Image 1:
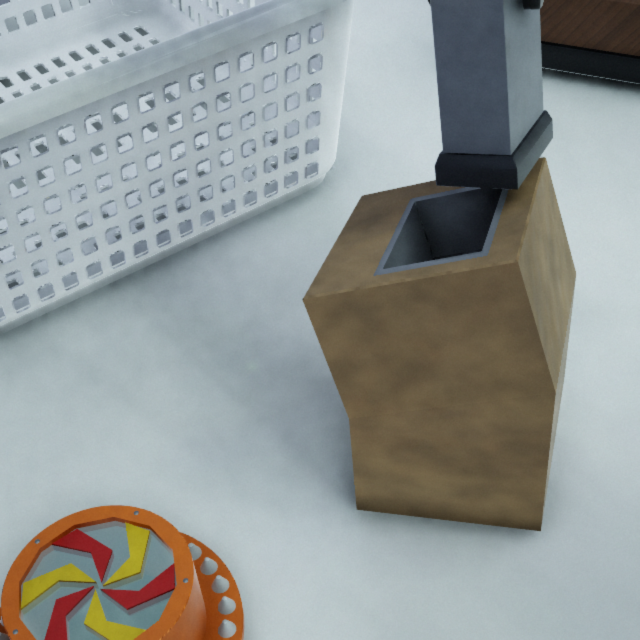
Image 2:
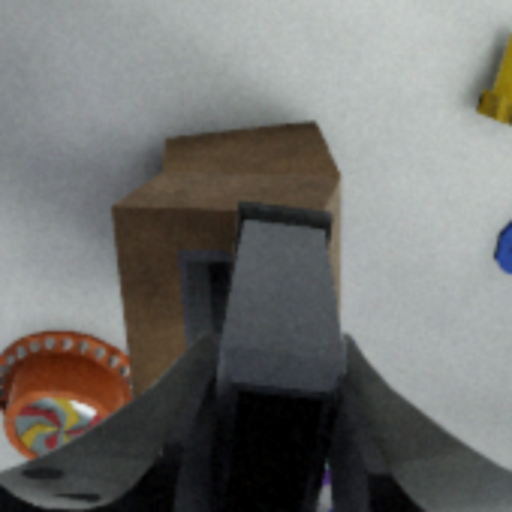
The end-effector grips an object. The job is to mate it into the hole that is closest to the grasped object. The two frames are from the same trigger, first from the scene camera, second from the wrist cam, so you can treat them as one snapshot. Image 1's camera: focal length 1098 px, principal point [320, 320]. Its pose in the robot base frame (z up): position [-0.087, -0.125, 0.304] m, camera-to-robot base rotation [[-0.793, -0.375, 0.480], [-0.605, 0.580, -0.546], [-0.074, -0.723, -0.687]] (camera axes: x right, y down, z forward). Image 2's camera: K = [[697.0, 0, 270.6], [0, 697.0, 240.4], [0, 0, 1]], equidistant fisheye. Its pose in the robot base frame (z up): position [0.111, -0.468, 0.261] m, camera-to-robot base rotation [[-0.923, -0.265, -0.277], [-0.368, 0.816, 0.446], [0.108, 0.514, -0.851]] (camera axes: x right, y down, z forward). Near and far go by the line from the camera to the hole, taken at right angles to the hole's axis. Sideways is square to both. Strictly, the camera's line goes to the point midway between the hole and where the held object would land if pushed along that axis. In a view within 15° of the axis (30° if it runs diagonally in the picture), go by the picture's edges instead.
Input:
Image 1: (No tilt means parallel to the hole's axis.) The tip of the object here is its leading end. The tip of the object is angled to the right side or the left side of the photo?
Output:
It is angled to the left side.
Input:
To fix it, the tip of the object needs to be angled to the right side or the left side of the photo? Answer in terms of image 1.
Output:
It needs to be angled to the right side.
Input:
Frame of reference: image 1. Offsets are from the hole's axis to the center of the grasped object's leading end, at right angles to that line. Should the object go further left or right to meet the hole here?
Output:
left
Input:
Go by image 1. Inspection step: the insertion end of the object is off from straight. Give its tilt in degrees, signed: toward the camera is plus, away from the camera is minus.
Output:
-2°
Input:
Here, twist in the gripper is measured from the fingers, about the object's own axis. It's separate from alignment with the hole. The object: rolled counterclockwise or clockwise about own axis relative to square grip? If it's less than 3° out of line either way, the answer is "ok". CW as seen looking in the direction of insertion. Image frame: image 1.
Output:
Clockwise
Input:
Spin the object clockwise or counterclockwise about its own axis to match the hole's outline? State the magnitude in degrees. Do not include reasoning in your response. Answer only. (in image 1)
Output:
Counterclockwise, 8°
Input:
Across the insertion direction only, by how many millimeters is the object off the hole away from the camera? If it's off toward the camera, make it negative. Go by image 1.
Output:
+18 mm
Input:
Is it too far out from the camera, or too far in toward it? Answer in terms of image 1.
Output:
Too far out from the camera, 18 mm.
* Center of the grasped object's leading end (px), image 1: [496, 161]
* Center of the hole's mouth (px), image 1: [445, 224]
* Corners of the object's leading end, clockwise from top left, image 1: [477, 136], [553, 138], [517, 190], [435, 186]
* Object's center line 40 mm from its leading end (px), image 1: [488, 34]
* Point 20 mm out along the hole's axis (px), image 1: [426, 165]
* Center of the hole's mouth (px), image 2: [236, 332]
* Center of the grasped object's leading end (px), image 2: [276, 276]
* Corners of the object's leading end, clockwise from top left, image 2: [239, 200], [331, 211], [310, 346], [223, 336]
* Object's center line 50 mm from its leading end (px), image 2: [273, 361]
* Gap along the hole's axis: 8 mm
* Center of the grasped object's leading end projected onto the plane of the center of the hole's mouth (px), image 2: [281, 266]
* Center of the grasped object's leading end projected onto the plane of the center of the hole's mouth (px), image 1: [502, 184]
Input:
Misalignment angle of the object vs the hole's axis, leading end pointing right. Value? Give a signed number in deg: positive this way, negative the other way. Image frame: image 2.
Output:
-10
